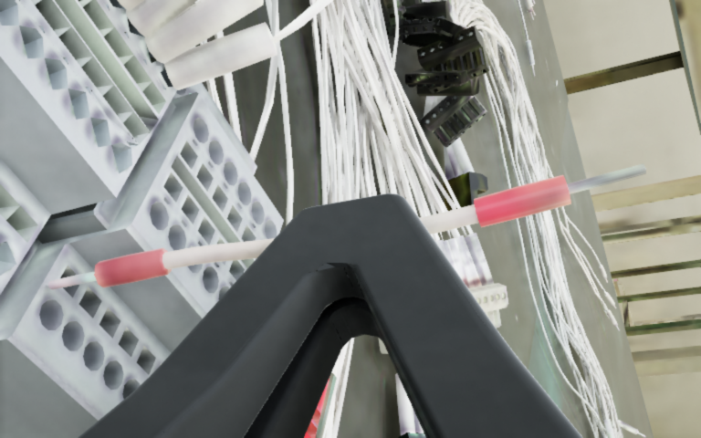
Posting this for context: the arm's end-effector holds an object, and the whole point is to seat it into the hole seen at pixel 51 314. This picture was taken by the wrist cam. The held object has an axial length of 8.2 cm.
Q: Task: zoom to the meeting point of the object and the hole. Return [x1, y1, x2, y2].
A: [0, 100, 290, 390]
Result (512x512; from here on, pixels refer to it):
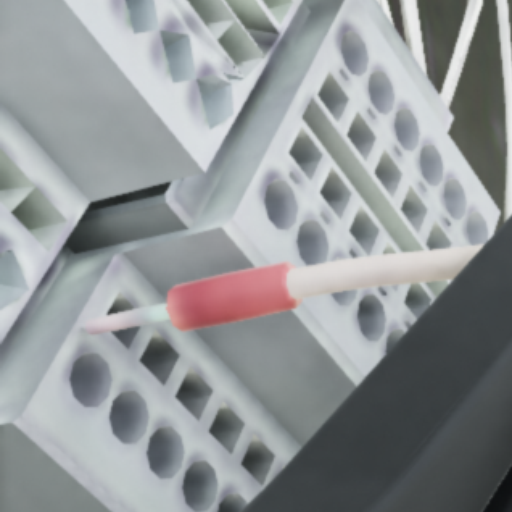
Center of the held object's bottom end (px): (88, 327)
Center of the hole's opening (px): (90, 379)
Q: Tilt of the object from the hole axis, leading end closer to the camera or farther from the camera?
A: Closer
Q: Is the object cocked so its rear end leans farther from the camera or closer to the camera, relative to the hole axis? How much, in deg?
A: Farther, 11 deg
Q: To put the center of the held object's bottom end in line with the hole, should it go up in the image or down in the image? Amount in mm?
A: Down, 4.2 mm
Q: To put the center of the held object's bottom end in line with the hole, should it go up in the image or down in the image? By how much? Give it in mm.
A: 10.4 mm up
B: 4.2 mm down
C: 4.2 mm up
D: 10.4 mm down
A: B
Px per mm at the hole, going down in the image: 12.3
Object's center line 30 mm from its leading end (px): (431, 258)
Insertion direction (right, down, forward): [-0.90, 0.18, 0.40]
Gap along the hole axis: 1.0 mm
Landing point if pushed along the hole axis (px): (80, 329)
